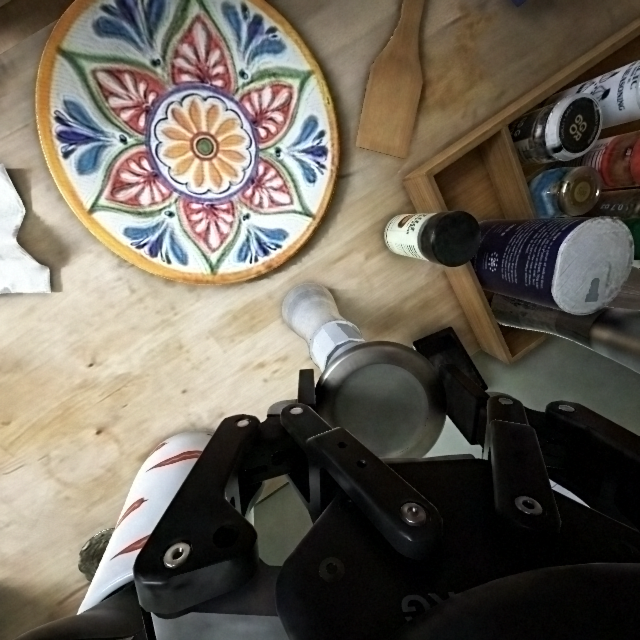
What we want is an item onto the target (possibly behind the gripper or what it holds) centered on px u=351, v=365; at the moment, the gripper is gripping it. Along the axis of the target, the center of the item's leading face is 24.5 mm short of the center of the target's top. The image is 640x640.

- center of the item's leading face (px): (361, 376)
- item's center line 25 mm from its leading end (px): (367, 387)
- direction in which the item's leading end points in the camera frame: [-0.02, -0.08, 1.00]
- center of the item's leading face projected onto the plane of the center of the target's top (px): (350, 362)
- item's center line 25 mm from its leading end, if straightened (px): (375, 395)
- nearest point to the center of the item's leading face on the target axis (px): (362, 380)
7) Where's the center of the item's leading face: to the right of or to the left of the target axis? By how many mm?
0.8 mm left
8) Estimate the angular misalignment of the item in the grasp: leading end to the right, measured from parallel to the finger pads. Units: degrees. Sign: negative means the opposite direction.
1
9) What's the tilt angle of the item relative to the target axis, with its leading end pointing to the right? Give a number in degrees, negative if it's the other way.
11
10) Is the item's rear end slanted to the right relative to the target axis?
no
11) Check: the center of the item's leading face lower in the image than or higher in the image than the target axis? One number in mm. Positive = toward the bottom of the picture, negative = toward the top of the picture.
-2.5
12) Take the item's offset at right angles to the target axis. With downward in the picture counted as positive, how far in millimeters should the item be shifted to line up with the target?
+2.5 mm
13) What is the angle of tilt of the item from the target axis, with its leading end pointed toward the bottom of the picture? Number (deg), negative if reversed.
12
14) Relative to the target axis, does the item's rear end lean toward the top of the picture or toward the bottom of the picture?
up
